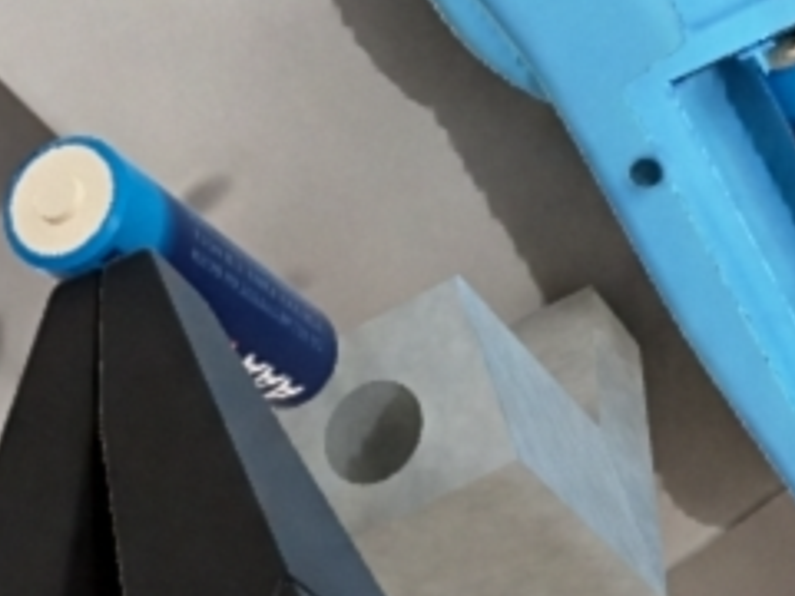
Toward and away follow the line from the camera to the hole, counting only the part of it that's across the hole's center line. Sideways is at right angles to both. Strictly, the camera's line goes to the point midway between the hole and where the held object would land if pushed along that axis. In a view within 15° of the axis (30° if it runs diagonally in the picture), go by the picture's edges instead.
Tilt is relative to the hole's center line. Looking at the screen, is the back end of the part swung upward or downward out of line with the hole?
downward

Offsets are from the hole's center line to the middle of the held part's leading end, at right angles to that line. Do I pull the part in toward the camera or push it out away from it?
Push it out away from the camera, 4 mm.

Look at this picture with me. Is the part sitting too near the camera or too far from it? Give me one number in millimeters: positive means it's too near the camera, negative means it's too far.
+4 mm

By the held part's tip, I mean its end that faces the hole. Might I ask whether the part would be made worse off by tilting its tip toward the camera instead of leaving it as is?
No

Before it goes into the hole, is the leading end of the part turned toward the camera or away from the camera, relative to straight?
away

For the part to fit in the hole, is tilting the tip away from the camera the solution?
No
